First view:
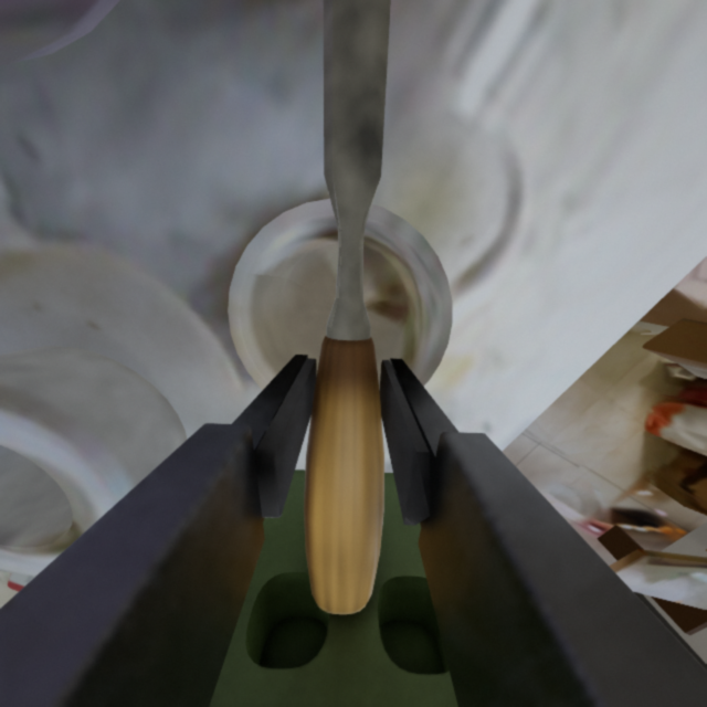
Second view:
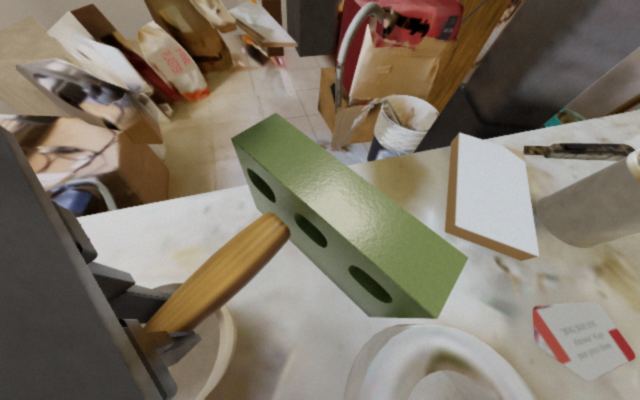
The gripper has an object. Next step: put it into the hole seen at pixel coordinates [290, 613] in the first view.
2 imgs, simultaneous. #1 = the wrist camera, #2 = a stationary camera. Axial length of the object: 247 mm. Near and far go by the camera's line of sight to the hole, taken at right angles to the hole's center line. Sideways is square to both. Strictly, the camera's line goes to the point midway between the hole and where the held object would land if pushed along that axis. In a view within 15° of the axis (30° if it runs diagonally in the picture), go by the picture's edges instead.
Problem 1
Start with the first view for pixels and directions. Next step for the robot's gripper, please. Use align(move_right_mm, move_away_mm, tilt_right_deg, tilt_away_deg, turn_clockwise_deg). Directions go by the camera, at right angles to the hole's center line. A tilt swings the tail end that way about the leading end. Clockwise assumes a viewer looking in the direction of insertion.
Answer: align(-21.1, -0.8, -1, -4, 0)
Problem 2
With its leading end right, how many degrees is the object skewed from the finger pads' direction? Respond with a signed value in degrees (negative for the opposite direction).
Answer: 1
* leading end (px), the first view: (342, 584)
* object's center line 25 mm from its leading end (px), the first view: (343, 538)
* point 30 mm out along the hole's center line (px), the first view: (285, 565)
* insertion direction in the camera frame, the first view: [-0.03, 0.95, 0.32]
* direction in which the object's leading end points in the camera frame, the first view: [-0.03, 0.97, 0.25]
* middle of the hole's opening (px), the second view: (310, 230)
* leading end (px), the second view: (281, 222)
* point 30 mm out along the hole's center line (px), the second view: (277, 262)
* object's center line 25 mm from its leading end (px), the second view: (254, 247)
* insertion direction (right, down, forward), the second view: [0.67, -0.61, 0.42]
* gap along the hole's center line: 8 mm
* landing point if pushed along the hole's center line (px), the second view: (289, 215)
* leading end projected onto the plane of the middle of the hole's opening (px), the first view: (341, 596)
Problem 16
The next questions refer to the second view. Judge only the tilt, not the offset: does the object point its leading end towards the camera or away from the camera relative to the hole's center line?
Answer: towards
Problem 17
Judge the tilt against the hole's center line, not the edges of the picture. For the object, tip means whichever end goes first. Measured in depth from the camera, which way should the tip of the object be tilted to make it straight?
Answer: Away from the camera
